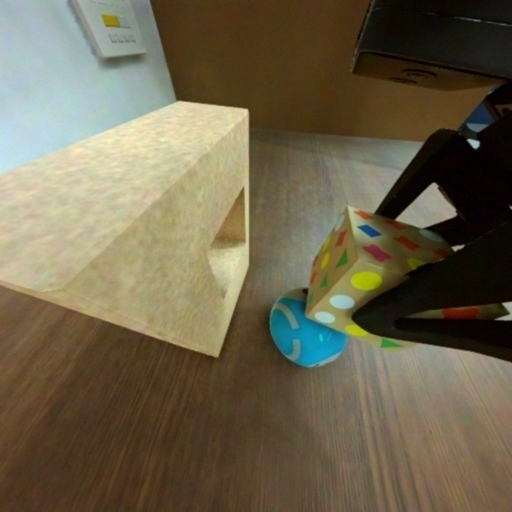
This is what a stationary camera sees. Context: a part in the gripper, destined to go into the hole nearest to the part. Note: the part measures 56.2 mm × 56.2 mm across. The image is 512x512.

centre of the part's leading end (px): [325, 260]
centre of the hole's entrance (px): [233, 246]
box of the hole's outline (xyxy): [205, 184, 245, 300]
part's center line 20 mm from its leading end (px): [356, 271]
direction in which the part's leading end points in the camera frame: [-0.93, -0.35, 0.14]
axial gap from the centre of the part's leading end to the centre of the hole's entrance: 6.10 cm
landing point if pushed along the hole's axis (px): [235, 241]
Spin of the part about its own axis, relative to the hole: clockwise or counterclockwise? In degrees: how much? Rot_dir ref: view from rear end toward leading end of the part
11° clockwise
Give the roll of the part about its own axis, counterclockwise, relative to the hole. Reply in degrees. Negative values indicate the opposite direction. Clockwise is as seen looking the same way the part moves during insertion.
-11
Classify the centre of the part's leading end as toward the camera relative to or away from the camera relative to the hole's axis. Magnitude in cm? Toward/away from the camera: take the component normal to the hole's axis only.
Hard to tell from this view: somewhere between 0.10 cm away and 1.20 cm away. I'd look again from closer, or from another side.
